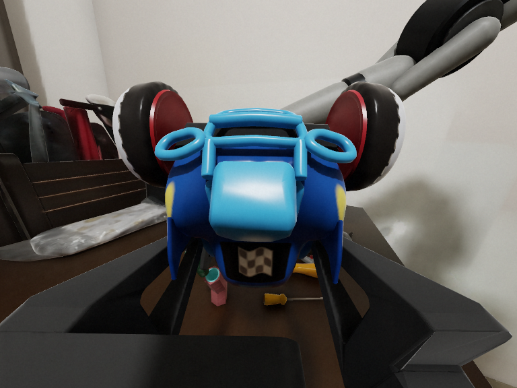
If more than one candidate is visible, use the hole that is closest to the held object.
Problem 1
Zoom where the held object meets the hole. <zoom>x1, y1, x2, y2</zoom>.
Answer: <zoom>160, 220, 260, 320</zoom>
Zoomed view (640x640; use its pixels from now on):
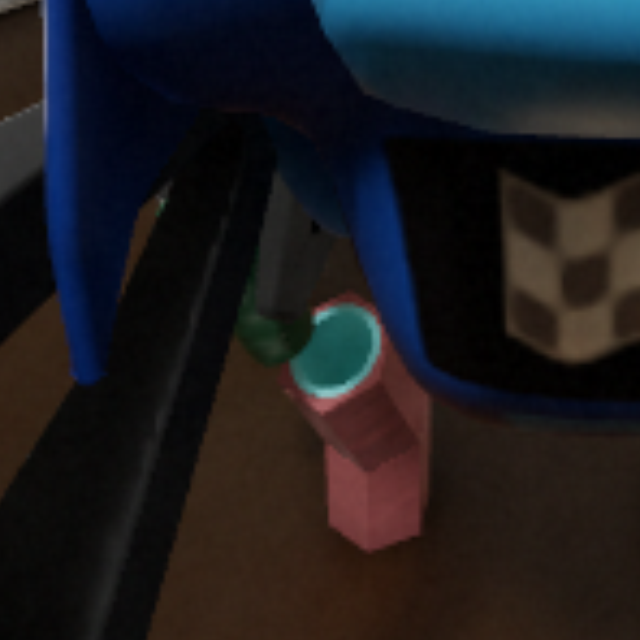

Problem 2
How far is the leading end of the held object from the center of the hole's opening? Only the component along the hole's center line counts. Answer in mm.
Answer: 24.3 mm

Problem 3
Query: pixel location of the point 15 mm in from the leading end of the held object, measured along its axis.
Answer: (258,298)

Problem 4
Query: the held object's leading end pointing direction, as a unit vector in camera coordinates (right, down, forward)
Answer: [0.08, 0.75, 0.66]

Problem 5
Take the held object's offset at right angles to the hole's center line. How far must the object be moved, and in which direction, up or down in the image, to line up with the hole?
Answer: 6.3 mm up

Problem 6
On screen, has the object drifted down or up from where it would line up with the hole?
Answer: Down

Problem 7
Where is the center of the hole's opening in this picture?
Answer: (335,349)

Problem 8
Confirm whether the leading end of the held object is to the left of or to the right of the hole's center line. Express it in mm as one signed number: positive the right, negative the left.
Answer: -3.1

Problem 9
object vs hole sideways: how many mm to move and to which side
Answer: 3.1 mm, right

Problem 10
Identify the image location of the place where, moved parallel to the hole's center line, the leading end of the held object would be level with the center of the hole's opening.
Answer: (316,379)

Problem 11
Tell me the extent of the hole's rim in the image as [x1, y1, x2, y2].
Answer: [299, 312, 372, 388]

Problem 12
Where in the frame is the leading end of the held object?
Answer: (281,331)

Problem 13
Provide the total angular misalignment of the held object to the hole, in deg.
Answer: 0.9°
